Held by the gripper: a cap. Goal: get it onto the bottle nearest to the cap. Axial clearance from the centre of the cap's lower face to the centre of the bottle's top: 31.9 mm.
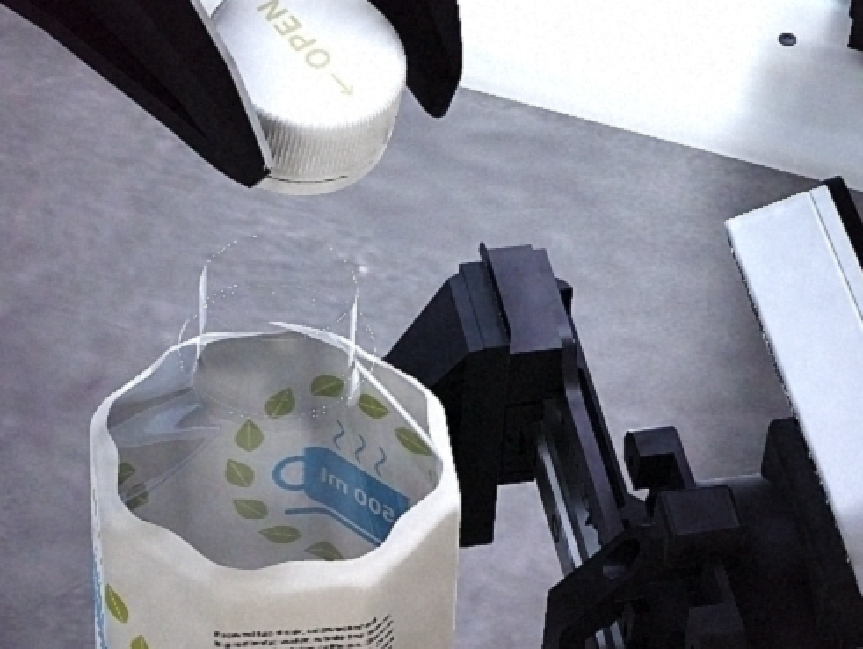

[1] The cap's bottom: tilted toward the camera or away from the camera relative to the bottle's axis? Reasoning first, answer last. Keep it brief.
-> If it were straight, the cap would be seen about 51° from end-on
It's seen about 40° from end-on
Its top leans 51 - 40 = 11° toward the camera, so its bottom points away from the camera
Answer: away

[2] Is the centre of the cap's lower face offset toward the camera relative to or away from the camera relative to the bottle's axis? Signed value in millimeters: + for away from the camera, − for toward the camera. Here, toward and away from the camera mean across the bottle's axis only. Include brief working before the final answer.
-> Bottom at x=290, y=115, bottle at x=278, y=285
Gap along the axis ≈ 31.9 mm
Pushed straight on, it lands at x=285, y=273
Its miss has a component of 11.8 px away from the camera
Scale that way ≈ 4.35 px/mm
Offset = 11.8 / 4.35 = 2.7 mm
Answer: 2.7
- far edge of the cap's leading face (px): x=295, y=38
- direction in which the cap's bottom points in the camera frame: [-0.22, 0.54, 0.81]
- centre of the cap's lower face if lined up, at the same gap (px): x=283, y=127
